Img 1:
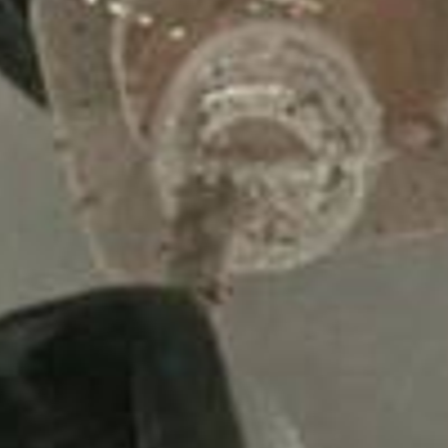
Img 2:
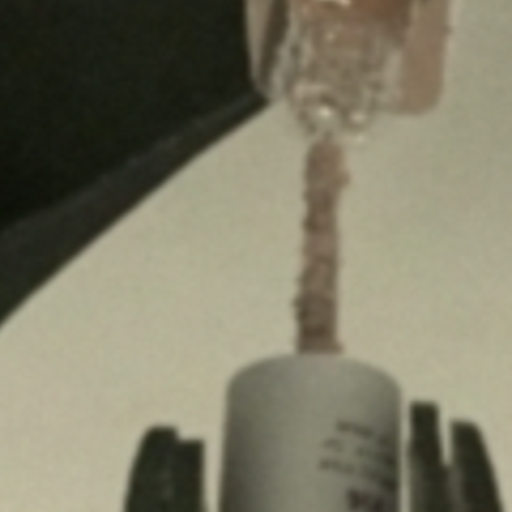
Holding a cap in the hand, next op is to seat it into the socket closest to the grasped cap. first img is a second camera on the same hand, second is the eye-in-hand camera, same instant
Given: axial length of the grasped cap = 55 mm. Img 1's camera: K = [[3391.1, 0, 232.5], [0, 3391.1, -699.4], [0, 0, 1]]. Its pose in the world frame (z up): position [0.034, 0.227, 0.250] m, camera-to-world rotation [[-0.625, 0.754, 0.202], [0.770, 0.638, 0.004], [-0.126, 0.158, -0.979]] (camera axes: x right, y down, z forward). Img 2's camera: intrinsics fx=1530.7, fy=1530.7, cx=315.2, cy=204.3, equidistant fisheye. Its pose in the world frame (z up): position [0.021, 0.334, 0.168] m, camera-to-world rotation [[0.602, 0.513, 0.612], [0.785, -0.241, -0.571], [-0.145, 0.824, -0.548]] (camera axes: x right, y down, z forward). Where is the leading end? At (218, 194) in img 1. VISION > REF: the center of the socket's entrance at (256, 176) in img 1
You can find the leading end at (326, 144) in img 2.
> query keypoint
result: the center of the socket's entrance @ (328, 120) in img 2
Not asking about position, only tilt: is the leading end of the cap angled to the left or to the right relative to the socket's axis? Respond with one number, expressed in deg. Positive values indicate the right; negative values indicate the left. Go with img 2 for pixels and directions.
-6
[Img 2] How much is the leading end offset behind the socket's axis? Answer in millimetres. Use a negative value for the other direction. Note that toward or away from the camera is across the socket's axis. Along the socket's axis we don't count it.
2
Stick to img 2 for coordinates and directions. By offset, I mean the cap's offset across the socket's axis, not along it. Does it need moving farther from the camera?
No.
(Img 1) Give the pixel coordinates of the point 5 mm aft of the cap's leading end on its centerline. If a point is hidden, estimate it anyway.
(207, 246)
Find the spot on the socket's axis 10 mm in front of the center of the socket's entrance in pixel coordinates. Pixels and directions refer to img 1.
(232, 260)
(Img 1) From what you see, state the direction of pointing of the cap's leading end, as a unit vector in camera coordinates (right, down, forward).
[0.11, -0.26, 0.96]
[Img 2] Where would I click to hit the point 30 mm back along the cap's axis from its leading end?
(313, 446)
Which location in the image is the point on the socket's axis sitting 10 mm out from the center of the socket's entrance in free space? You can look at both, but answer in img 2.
(312, 211)
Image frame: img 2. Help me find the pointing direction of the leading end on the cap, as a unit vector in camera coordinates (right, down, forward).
[0.04, -0.84, 0.55]
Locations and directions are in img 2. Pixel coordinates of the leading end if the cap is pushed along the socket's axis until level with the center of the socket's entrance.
(328, 133)
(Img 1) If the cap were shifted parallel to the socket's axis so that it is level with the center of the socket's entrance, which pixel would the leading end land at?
(221, 184)
